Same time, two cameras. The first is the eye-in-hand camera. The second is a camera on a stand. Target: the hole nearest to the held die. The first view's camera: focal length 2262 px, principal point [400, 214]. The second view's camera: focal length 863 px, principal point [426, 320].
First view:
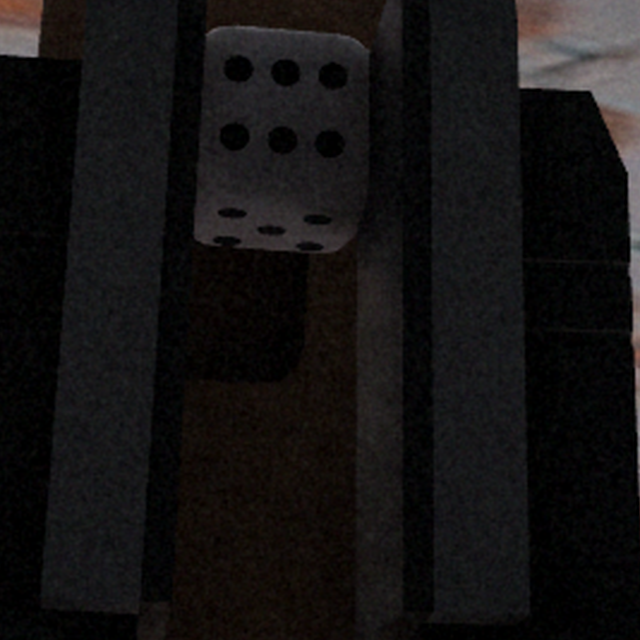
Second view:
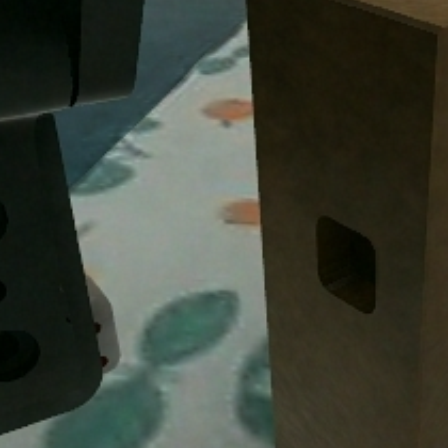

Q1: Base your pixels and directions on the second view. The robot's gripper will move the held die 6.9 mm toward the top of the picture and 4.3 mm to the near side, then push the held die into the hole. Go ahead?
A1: Not yet. That move goes the wrong way. Tilt the held die's back end 6° toward the bottom of the picture and 8° to the near side, pivoting on its leading end. Shift the held die 6.9 mm toward the bottom of the picture and 4.3 mm to the near side. Then slide it straight in.
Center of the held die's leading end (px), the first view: [269, 174]
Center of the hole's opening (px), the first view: [220, 297]
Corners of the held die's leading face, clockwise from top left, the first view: [188, 87], [357, 101], [351, 262], [177, 250]
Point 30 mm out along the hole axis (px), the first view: [173, 167]
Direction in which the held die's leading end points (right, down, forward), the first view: [-0.13, 0.33, 0.93]
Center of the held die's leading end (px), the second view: [107, 316]
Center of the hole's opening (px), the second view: [345, 265]
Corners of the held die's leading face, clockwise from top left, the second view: [86, 262], [115, 299], [129, 371], [100, 331]
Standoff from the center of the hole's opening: 36.9 mm
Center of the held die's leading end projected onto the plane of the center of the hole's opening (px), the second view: [314, 232]
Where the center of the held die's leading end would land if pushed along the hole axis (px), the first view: [309, 334]

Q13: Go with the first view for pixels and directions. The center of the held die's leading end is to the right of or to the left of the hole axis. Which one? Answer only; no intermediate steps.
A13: Right

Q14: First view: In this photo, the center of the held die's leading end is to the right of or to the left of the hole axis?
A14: Right

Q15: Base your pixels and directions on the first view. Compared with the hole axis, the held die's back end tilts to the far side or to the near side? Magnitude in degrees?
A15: Near side, 3°

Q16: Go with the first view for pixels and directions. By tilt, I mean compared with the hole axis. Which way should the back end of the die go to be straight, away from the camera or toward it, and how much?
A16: Away from the camera, 3 degrees.
